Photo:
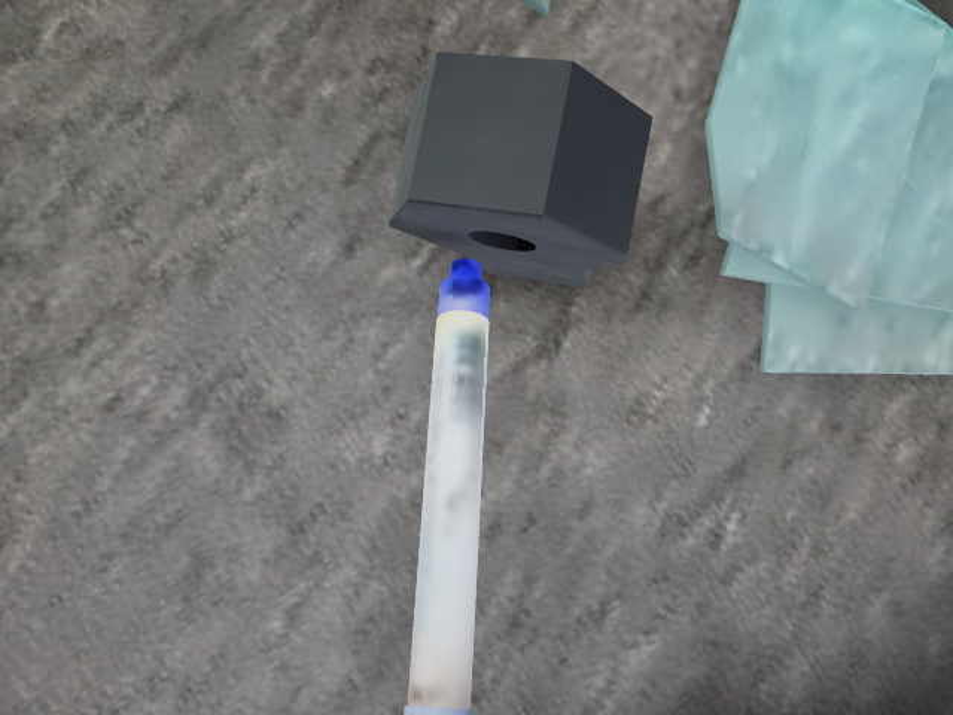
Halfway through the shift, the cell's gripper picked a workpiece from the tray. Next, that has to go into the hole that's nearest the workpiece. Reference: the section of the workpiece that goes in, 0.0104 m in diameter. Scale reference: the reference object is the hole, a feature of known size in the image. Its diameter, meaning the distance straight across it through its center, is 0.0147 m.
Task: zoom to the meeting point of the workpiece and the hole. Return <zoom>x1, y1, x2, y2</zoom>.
<zoom>340, 190, 620, 470</zoom>
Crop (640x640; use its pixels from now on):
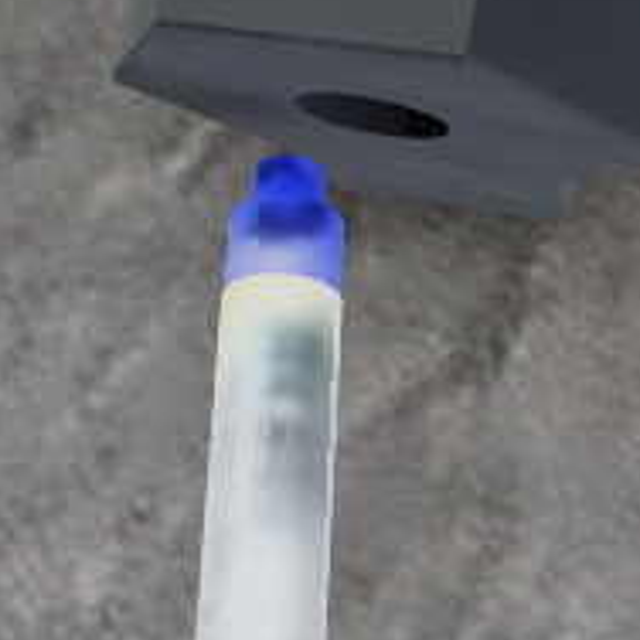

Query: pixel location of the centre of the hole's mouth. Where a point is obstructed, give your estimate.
(371, 116)

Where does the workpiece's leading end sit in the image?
(289, 171)

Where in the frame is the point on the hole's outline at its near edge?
(376, 98)

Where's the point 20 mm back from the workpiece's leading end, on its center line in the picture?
(277, 368)

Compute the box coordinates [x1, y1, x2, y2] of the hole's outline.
[293, 92, 449, 138]

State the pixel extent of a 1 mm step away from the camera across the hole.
2.3

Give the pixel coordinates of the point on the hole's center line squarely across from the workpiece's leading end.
(359, 180)

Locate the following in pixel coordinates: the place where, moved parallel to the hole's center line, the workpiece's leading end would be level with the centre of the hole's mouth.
(302, 109)

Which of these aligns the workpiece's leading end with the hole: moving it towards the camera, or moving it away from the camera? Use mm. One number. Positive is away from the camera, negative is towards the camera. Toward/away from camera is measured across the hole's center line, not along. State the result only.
-3

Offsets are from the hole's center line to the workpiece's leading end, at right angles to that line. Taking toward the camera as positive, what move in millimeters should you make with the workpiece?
3 mm

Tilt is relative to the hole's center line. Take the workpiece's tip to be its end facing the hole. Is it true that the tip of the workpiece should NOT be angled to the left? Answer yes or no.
yes

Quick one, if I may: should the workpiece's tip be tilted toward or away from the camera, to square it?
Toward

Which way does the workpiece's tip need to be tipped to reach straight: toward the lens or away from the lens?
Toward the lens, by 19°.

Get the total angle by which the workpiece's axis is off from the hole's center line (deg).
20
